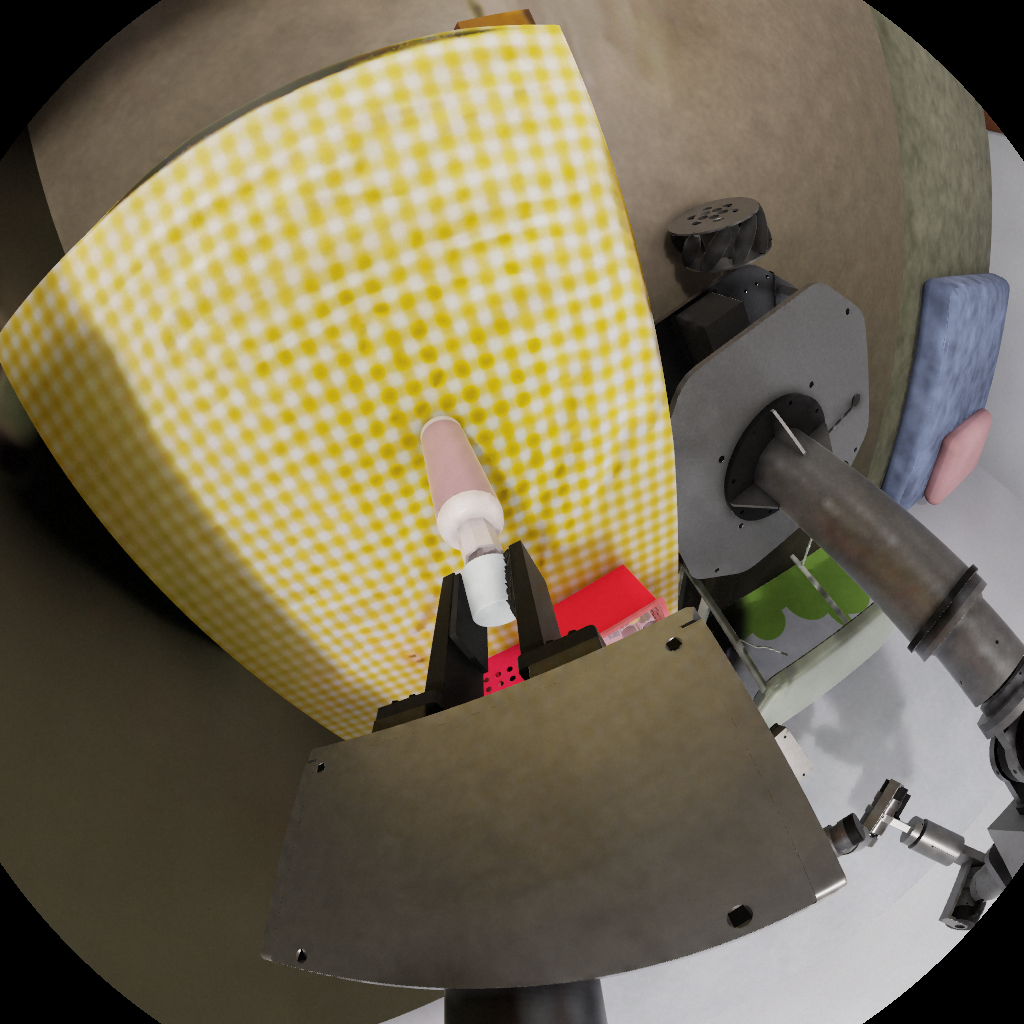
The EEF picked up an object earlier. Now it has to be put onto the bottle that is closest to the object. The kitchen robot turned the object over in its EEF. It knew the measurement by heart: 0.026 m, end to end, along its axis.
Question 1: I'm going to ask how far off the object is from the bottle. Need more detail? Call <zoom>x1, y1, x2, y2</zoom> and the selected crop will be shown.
<zoom>420, 510, 540, 630</zoom>
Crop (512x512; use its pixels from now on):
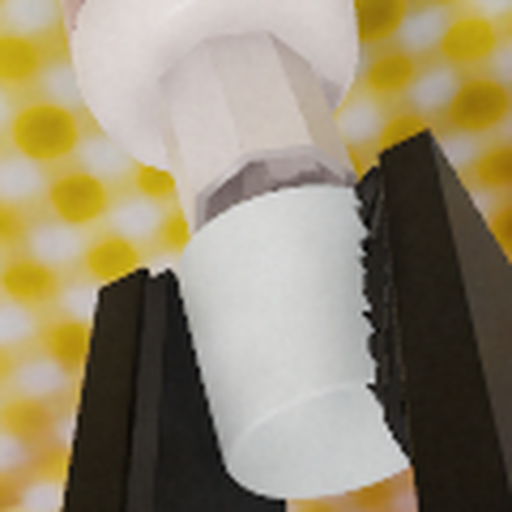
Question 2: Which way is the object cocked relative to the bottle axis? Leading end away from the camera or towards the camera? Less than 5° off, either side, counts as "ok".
Towards
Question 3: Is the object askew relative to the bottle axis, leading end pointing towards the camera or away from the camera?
Towards
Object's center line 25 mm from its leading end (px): [341, 437]
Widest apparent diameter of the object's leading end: 224 px
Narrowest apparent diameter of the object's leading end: 119 px
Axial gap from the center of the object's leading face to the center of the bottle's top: 4.2 mm
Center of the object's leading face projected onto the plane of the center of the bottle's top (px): [277, 226]
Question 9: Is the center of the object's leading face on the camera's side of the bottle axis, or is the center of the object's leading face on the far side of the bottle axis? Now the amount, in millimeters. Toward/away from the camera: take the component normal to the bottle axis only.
Far side, 2.5 mm
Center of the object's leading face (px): [285, 250]
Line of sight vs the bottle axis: 43.9°
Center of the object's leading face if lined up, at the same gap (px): [283, 235]
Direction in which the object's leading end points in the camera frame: [-0.27, -0.74, 0.62]
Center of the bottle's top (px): [275, 211]
